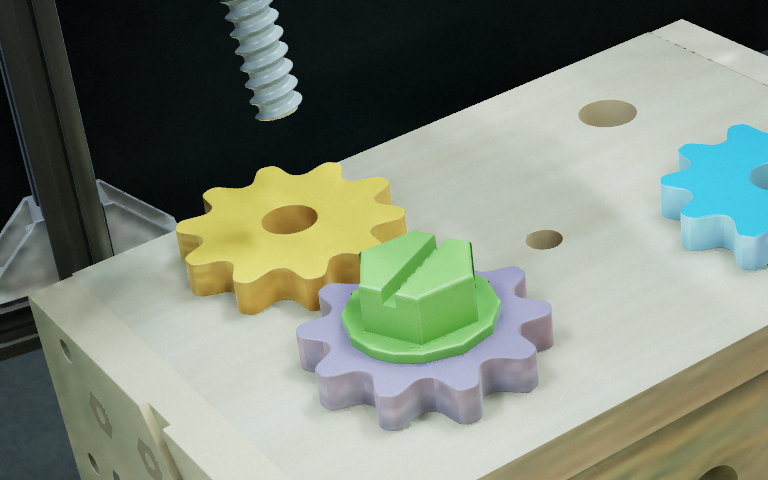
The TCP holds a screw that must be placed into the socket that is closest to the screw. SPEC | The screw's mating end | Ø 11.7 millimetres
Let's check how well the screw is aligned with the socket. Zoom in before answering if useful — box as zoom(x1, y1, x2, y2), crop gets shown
zoom(160, 0, 500, 340)
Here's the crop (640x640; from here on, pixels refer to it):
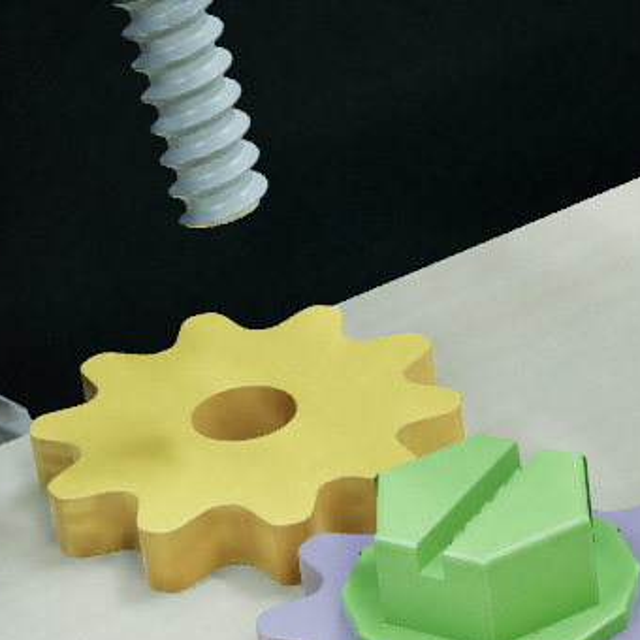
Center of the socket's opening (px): (243, 412)
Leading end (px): (224, 214)
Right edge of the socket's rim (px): (296, 403)
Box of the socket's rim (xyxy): [190, 384, 296, 440]
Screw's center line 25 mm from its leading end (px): (167, 18)
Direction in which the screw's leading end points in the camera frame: [0.24, 0.89, 0.38]
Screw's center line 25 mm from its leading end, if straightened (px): (194, 24)
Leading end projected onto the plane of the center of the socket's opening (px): (256, 422)
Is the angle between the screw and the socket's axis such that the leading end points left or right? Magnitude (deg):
Right, 7 degrees
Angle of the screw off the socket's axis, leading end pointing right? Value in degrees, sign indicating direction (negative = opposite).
7
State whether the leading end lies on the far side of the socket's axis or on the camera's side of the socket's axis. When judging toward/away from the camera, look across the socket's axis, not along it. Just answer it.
Camera's side
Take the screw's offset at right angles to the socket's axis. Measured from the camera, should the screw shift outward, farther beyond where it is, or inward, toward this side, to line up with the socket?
Outward
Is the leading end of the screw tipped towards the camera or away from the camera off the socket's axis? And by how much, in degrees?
Towards, 9 degrees
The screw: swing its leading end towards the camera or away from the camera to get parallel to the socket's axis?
Away
